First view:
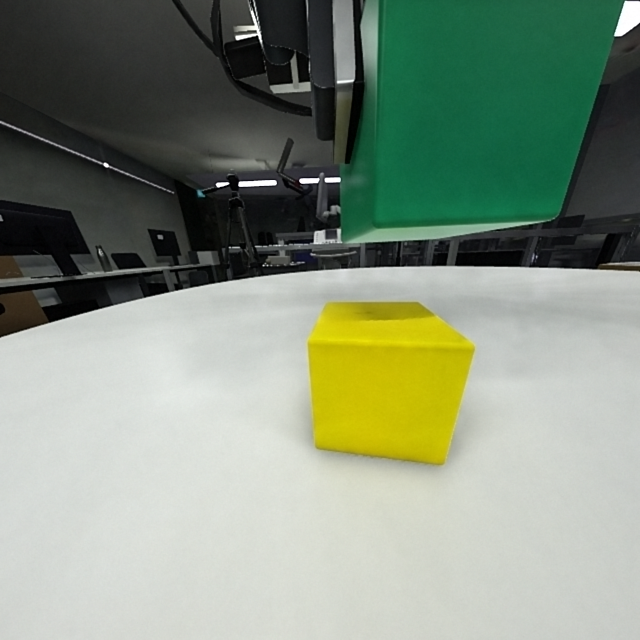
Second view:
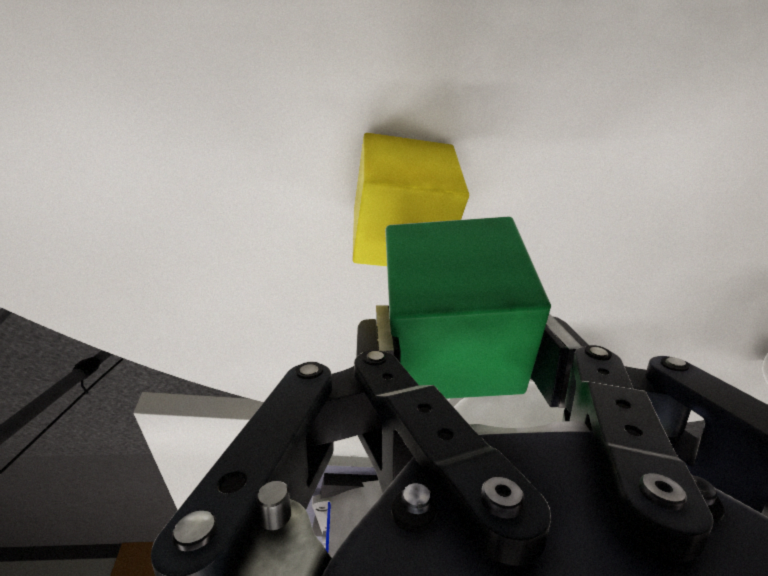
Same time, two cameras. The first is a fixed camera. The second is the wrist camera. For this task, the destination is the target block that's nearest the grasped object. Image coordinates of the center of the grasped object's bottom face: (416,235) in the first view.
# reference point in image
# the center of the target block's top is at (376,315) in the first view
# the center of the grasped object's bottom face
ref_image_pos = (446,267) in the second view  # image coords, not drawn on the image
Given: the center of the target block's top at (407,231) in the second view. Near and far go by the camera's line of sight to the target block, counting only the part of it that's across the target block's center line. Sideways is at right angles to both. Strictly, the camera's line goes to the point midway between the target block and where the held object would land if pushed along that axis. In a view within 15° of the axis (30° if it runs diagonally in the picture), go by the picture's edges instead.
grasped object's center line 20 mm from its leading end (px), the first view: (422,172)
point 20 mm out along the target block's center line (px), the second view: (410,258)

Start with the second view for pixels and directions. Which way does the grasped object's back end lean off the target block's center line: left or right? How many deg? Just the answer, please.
0°
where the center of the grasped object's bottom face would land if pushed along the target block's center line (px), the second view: (437,225)

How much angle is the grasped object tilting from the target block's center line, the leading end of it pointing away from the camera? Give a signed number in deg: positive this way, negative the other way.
1

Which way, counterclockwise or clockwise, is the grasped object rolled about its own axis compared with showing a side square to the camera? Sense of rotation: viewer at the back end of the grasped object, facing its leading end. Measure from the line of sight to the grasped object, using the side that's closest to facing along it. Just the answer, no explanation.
clockwise
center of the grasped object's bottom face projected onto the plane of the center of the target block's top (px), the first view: (407,311)
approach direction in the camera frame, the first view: [0.04, 0.94, 0.33]

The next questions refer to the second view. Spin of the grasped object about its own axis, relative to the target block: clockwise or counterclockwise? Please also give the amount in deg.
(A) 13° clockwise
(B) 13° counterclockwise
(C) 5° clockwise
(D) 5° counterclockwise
B

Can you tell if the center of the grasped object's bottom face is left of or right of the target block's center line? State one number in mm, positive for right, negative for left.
15

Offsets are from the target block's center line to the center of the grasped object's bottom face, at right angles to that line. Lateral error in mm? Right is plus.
15 mm

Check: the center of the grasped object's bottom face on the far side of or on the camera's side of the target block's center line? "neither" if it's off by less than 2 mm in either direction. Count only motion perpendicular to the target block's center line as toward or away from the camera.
neither

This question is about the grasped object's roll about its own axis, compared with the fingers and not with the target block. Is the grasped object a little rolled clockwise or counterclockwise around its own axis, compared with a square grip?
counterclockwise
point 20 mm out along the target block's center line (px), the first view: (379,265)
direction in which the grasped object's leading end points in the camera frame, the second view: [-0.03, -0.69, 0.73]
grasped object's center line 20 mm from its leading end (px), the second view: (453,299)

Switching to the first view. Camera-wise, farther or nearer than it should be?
Farther

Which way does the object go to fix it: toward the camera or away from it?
Toward the camera, 9 mm.
